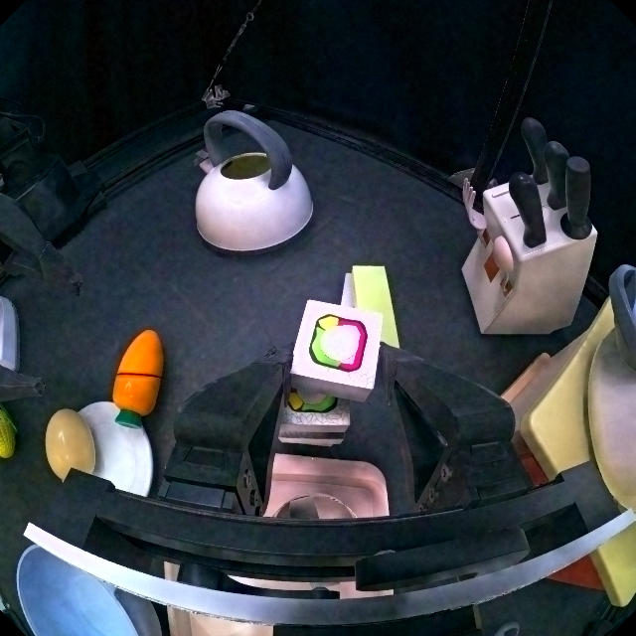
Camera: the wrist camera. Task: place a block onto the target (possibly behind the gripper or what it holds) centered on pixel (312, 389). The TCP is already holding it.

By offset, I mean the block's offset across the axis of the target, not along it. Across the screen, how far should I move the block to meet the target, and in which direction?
9.8 mm to the left
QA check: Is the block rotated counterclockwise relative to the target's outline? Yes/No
No
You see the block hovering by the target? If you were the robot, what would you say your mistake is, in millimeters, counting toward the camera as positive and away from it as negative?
-15.3 mm
